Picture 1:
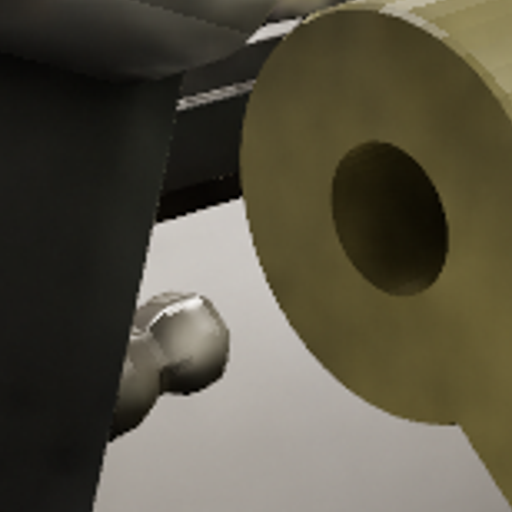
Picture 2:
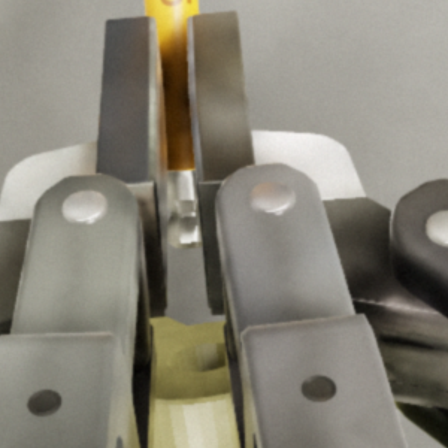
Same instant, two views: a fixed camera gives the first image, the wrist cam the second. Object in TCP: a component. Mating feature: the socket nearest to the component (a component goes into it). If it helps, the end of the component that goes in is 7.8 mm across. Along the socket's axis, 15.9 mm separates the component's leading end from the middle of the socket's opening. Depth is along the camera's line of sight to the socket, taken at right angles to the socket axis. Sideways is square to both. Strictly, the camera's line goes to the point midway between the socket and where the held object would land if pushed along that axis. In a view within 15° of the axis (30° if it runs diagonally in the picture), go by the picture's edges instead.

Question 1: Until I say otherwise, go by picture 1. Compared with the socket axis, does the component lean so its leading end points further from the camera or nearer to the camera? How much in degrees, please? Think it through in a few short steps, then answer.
If it were straight, the component would be seen about 54° from end-on
It's seen about 60° from end-on
Its back end leans 60 - 54 = 6° further from the camera, so its leading end points nearer to the camera
So: Nearer, 6°
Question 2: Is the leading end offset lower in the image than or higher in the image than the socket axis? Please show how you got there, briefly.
Leading end at (207, 327), socket at (388, 219)
Gap along the axis ≈ 15.9 mm
Pushed straight in, it lands at (390, 248)
Its miss has a component of 28.1 px toward the bottom of the picture
Scale that way ≈ 15.0 px/mm
Offset = 28.1 / 15.0 = 1.9 mm
So: Lower
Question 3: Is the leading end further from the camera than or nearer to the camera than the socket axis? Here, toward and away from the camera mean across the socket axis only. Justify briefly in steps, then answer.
Picture 1: leading end at (207, 327), socket at (388, 219)
Picture 2: leading end at (189, 246), socket at (204, 357)
Let g be the gap along the axis, d the offset away from picture 1's camera, and s the offset downward in picture 1
s ≈ 1.9 mm
In picture 1 it looks 12.5 mm out along the axis: 0.75 g + 0.66 d - 0.01 s = 12.5
In picture 2 it looks 0.5 mm across the axis (right is positive): 0.98 d - 0.22 s = 0.5
Solving: g = 15.9 mm, d = 0.9 mm
So: Further
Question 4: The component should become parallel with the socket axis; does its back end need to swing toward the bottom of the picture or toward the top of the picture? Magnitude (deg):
Up, 4°
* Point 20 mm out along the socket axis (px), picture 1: (151, 317)
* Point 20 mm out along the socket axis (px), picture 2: (182, 222)
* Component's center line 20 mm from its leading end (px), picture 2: (178, 107)
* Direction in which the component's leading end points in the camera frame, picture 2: [0.08, 1.00, 0.03]
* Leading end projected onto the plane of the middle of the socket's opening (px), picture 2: (206, 351)
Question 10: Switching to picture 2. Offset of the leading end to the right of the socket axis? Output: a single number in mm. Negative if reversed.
0.5
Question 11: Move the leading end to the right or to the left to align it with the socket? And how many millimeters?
Left, 0.5 mm
